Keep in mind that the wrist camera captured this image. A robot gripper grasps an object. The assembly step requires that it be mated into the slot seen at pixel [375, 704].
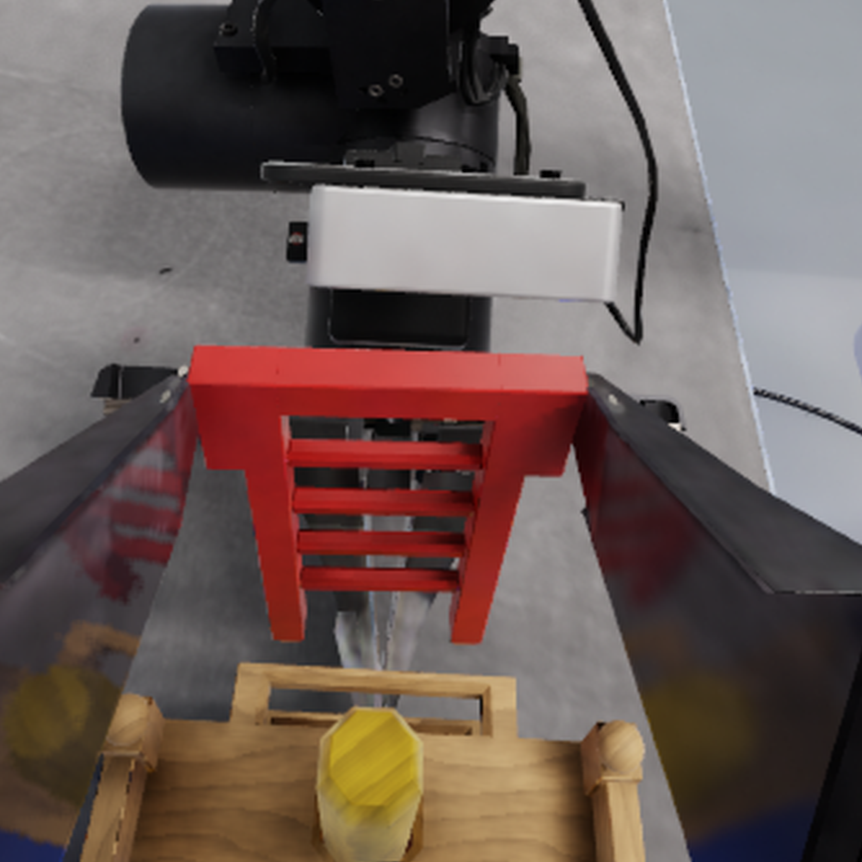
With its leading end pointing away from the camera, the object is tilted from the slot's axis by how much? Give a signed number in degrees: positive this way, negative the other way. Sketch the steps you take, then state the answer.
Leading end at (377, 634)
50 mm back along its center line: (381, 531)
If it were straight, that would be at (382, 544)
The difference has a component of 13.8 px away from the camera
At about 5.27 px/mm, that's 13.8 / 5.27 = 2.6 mm
Its rear end leans asin(2.6 / 50) = 3° that way, so its leading end points towards the camera
Answer: -3

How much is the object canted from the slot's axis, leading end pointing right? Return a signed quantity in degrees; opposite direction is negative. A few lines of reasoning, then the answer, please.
Leading end at (377, 634)
50 mm back along its center line: (381, 531)
If it were straight, that would be at (382, 544)
The difference has a component of 1.9 px left
At about 5.39 px/mm, that's 1.9 / 5.39 = 0.4 mm
Its rear end leans asin(0.4 / 50) = 0° that way
Answer: 0

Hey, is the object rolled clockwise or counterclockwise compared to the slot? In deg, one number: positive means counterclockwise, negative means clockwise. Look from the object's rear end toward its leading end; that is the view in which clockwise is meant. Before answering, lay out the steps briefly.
Across its leading end, its midline runs from (279, 632) to (473, 635)
Matched to the slot, that would run from (280, 629) to (473, 639)
So it's rolled about 2° counterclockwise
Answer: 2

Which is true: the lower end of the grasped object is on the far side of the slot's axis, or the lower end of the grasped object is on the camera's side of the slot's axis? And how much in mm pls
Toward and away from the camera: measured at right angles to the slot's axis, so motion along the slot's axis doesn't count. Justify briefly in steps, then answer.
Leading end at (377, 634), slot at (375, 704)
Gap along the axis ≈ 2.8 mm
Pushed straight in, it lands at (376, 638)
Its miss has a component of 66.1 px away from the camera
Scale that way ≈ 4.83 px/mm
Offset = 66.1 / 4.83 = 13.7 mm
Answer: 13.7 mm to the far side
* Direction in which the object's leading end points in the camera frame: [-0.04, 0.71, 0.70]
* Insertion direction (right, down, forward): [-0.05, 0.67, 0.74]
